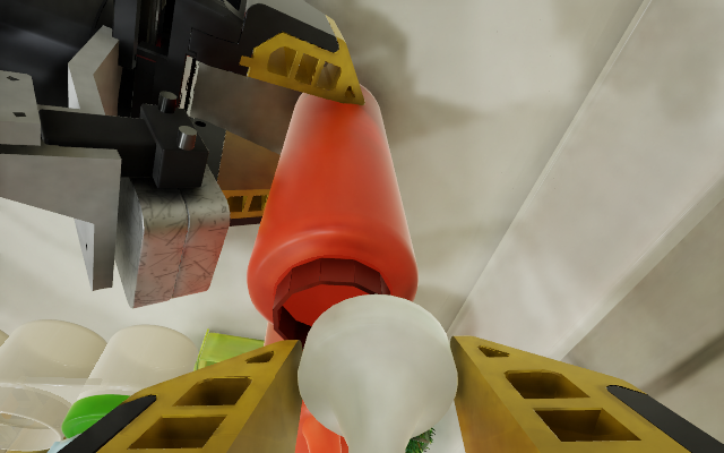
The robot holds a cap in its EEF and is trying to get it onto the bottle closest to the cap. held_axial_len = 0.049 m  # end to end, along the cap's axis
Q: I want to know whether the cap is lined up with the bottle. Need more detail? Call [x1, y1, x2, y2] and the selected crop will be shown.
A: [210, 113, 550, 453]
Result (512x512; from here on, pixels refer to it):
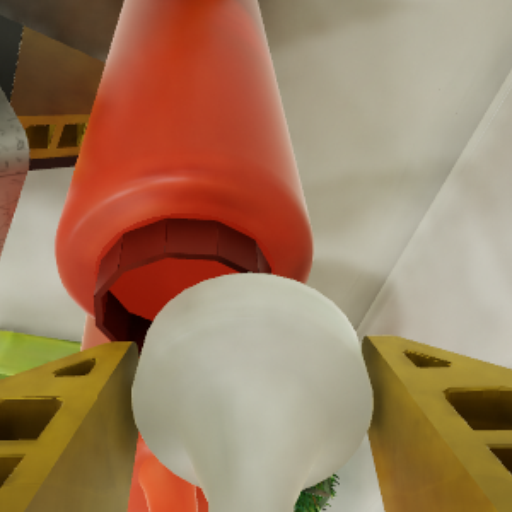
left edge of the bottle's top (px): [93, 320]
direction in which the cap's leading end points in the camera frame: [0.04, -0.36, 0.93]
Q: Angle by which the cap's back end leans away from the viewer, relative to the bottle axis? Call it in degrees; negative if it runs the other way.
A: -18
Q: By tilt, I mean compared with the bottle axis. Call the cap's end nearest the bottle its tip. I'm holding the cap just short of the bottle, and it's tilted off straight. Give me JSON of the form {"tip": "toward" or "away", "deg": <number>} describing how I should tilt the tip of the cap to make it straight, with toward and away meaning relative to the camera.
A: {"tip": "toward", "deg": 18}
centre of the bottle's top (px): [184, 315]
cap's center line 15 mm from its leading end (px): [251, 428]
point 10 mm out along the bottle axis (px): [184, 363]
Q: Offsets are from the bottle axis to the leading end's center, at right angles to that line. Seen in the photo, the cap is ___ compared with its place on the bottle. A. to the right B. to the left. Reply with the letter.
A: A
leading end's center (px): [251, 362]
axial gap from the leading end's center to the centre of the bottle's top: 7.1 mm
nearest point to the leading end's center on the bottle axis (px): [184, 349]
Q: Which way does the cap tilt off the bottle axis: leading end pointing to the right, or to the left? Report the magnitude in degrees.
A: right, 5 degrees
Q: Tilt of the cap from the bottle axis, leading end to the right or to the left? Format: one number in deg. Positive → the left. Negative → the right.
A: -5
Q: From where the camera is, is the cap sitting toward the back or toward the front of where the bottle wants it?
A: back
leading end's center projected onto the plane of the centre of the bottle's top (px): [248, 329]
